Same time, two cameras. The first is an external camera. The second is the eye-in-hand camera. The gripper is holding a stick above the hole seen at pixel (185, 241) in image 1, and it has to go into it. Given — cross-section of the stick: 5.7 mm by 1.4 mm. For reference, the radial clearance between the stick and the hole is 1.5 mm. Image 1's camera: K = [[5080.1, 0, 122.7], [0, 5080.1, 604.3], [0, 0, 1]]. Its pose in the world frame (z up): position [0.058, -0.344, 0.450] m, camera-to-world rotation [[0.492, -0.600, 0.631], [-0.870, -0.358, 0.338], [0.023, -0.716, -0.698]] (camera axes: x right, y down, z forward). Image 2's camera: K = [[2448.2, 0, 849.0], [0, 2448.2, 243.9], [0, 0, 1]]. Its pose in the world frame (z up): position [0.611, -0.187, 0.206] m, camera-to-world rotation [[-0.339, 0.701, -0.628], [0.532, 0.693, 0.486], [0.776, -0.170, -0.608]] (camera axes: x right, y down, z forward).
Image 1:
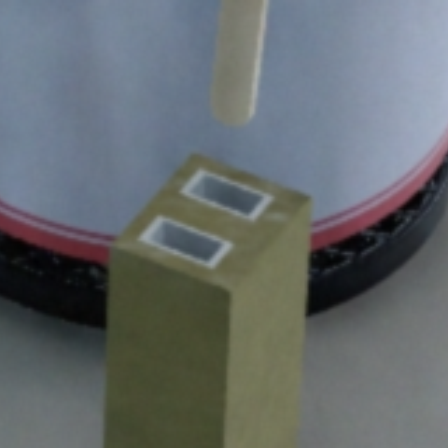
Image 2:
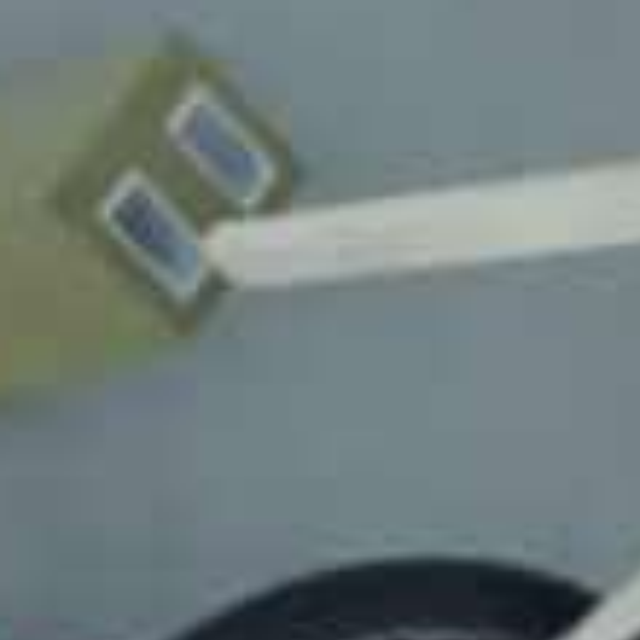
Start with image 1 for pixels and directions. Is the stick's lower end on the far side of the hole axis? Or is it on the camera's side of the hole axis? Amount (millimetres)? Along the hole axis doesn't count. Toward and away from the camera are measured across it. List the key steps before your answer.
Image 1: leading end at (229, 124), hole at (185, 241)
Image 2: leading end at (217, 258), hole at (223, 149)
Let g be the gap along the axis, d the offset away from image 1's camera, and s the offset to the right in image 1
s ≈ 4.9 mm
In image 1 it looks 15.0 mm out along the axis: 0.76 g + 0.64 d = 15.0
In image 2 it looks -3.2 mm out along the axis: 0.63 g - 0.42 d - 0.65 s = -3.2
Solving: g = 8.7 mm, d = 13.1 mm
Answer: 13.1 mm to the far side
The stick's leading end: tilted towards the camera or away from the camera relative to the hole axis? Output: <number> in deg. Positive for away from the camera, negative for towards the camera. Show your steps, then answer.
Leading end at (229, 124)
10 mm back along its center line: (237, 56)
If it were straight, that would be at (232, 61)
The difference has a component of 5.8 px away from the camera
At about 4.97 px/mm, that's 5.8 / 4.97 = 1.2 mm
Its back end leans asin(1.2 / 10) = 7° that way, so its leading end points towards the camera
Answer: -7
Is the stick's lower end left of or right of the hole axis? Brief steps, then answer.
Leading end at (229, 124), hole at (185, 241)
Gap along the axis ≈ 8.6 mm
Pushed straight in, it lands at (227, 177)
Its miss has a component of 38.5 px right
Scale that way ≈ 7.91 px/mm
Offset = 38.5 / 7.91 = 4.9 mm
Answer: Right
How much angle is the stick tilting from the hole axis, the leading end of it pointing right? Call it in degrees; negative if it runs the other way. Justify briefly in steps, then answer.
Leading end at (229, 124)
10 mm back along its center line: (237, 56)
If it were straight, that would be at (232, 61)
The difference has a component of 4.8 px right
At about 8.01 px/mm, that's 4.8 / 8.01 = 0.6 mm
Its back end leans asin(0.6 / 10) = 3° that way, so its leading end points left
Answer: -3
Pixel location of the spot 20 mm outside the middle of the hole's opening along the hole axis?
(191, 116)
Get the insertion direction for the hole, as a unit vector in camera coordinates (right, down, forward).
[-0.02, 0.72, 0.70]
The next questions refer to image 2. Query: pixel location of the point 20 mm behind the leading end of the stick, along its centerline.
(363, 238)
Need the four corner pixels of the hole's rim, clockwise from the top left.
(202, 95), (268, 167), (243, 202), (176, 130)
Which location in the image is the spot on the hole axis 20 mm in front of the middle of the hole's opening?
(376, 101)
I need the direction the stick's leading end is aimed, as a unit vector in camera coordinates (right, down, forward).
[-0.72, 0.08, 0.68]
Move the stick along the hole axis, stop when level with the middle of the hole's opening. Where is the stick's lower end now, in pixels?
(152, 275)
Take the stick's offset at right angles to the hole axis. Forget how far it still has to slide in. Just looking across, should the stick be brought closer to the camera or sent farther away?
farther away
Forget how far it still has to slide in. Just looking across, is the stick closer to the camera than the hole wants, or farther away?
closer
